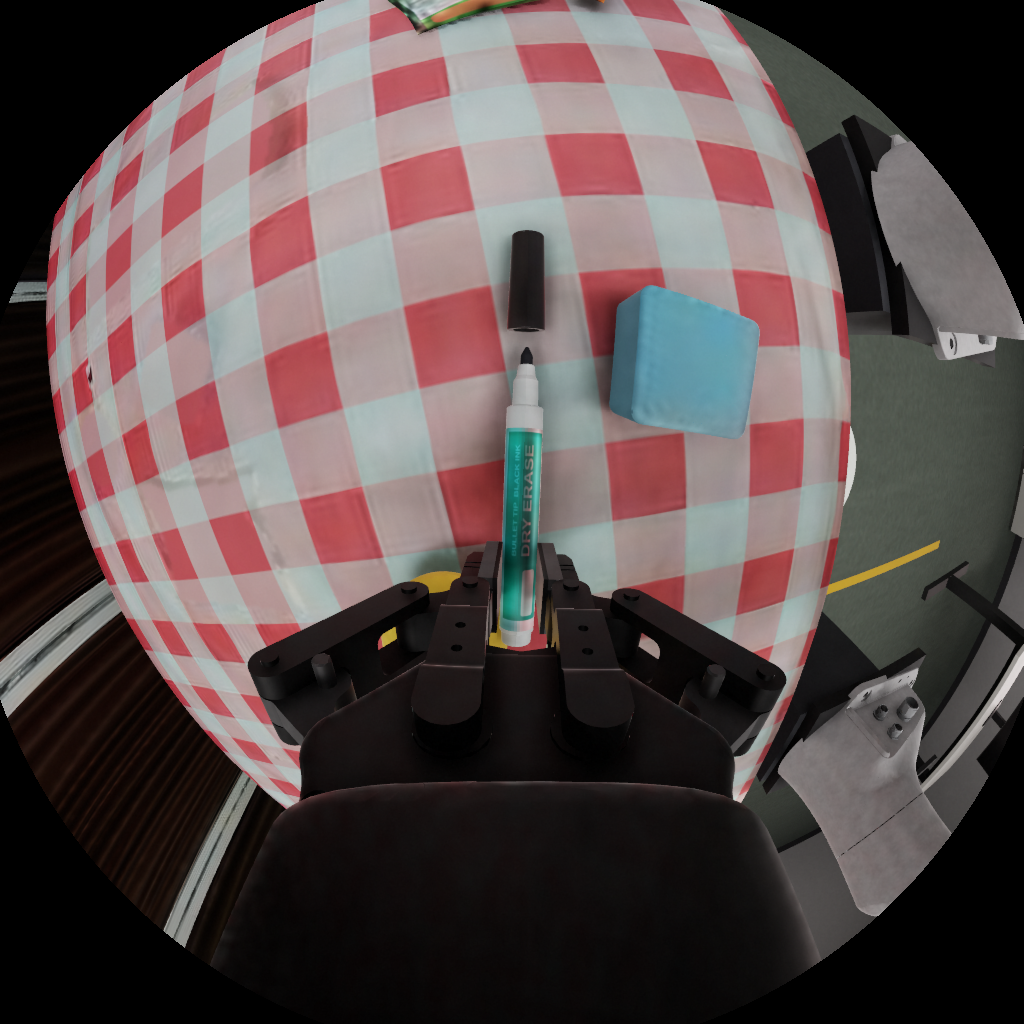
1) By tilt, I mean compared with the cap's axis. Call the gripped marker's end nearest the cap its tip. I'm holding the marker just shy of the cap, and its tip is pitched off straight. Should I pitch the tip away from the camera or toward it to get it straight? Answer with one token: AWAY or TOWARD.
TOWARD
